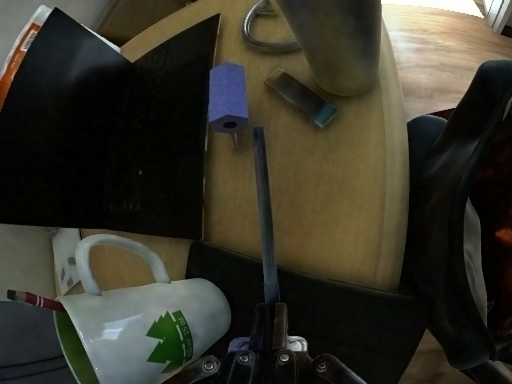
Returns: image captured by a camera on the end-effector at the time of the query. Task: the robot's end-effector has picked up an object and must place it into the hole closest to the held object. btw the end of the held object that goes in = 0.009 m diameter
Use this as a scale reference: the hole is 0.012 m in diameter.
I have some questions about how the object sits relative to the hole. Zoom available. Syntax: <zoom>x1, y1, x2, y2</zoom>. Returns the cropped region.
<zoom>200, 80, 310, 190</zoom>
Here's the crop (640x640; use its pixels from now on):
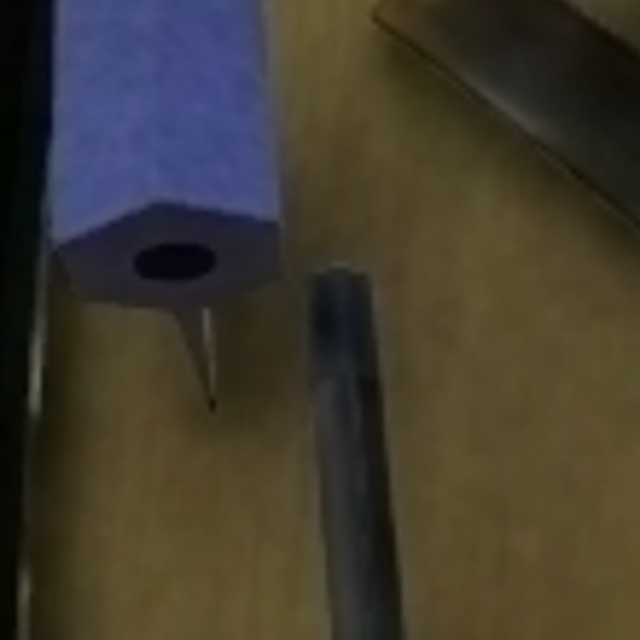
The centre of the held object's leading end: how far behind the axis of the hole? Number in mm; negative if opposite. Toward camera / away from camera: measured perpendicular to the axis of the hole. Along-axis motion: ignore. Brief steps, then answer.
Leading end at (335, 278), hole at (175, 262)
Gap along the axis ≈ 10.7 mm
Pushed straight in, it lands at (328, 207)
Its miss has a component of 43.8 px toward the viewer
Scale that way ≈ 3.52 px/mm
Offset = 43.8 / 3.52 = 12.4 mm
Answer: -12.4
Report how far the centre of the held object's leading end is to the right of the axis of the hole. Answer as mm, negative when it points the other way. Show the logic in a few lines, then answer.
Leading end at (335, 278), hole at (175, 262)
Gap along the axis ≈ 10.7 mm
Pushed straight in, it lands at (328, 207)
Its miss has a component of 157.2 px to the right
Scale that way ≈ 7.43 px/mm
Offset = 157.2 / 7.43 = 21.2 mm
Answer: 21.2
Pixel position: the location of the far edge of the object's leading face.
(334, 294)
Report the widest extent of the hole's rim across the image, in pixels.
86
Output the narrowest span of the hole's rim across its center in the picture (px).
40
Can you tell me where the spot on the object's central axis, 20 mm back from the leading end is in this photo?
(349, 423)
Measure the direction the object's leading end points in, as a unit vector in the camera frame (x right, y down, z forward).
[-0.08, -0.98, 0.18]
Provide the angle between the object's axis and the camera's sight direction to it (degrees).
63
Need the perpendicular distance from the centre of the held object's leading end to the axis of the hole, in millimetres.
24.6
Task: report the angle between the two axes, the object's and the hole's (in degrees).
0
